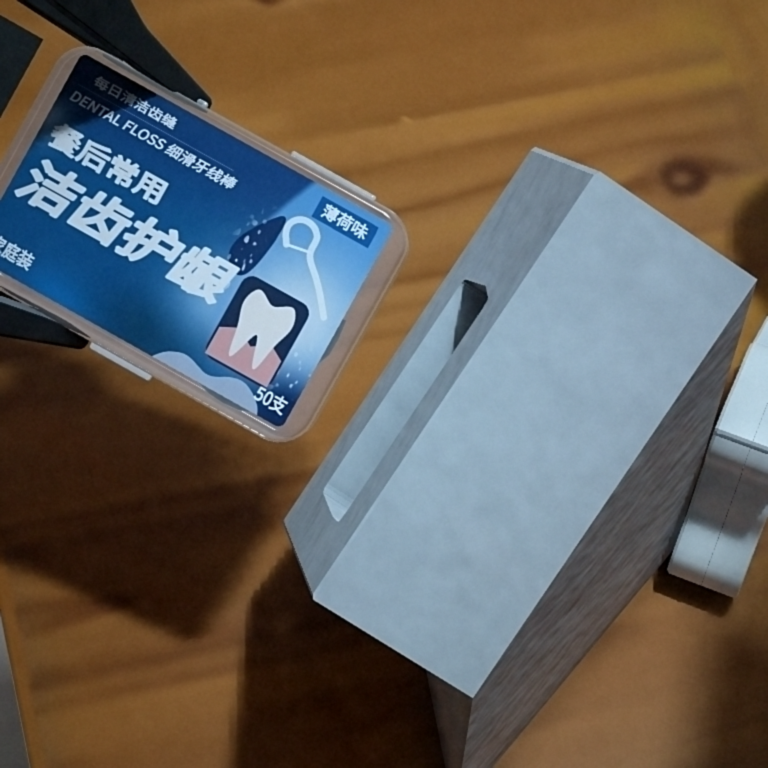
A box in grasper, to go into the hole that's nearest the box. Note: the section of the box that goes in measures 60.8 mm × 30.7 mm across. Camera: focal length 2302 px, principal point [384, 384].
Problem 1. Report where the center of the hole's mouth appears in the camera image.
[404, 395]

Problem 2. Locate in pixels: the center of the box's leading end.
[360, 340]

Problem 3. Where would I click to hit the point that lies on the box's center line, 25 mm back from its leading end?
[265, 289]

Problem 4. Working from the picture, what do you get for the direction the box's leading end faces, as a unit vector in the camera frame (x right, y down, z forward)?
[0.88, 0.48, -0.04]

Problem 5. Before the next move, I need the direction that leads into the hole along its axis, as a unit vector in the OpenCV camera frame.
[0.82, 0.53, 0.21]

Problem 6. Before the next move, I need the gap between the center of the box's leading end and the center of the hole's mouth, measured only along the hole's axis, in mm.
15

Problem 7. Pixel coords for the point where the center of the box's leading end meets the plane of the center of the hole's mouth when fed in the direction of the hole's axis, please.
[415, 376]

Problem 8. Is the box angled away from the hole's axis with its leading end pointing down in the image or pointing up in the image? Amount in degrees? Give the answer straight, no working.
4° up

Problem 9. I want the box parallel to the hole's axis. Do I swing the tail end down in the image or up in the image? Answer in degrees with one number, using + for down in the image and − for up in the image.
-4

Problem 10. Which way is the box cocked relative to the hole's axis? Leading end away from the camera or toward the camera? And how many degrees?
14° toward

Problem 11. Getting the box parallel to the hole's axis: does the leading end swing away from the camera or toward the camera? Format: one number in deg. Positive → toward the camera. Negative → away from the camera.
-14

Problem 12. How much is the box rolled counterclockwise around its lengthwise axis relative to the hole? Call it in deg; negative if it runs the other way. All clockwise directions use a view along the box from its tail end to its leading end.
3
